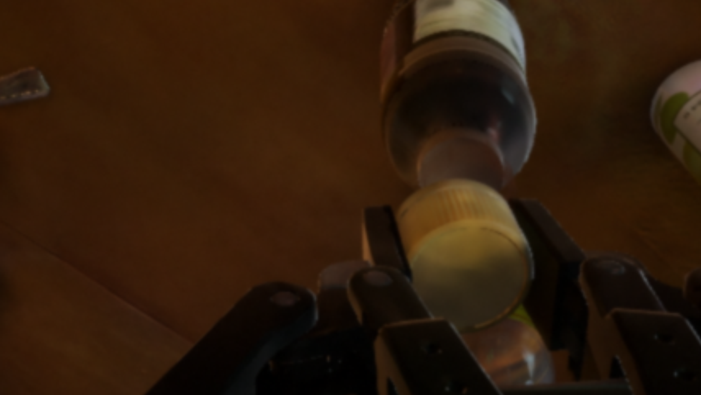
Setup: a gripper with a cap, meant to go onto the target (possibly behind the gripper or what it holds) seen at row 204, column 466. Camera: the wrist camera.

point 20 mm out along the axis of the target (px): (470, 242)
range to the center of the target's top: 18.1 cm
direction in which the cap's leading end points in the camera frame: [-0.02, -0.44, 0.90]
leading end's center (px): (451, 236)
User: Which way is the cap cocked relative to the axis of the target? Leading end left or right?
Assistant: left
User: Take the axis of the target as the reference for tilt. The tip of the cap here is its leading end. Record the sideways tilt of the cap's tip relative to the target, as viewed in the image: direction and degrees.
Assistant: Left, 9°
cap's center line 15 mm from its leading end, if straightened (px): (453, 269)
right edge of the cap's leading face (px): (516, 227)
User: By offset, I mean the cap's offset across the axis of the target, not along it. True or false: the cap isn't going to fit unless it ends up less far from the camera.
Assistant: True
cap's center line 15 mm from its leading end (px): (462, 269)
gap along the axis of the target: 14 mm
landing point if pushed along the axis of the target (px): (449, 210)
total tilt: 9°
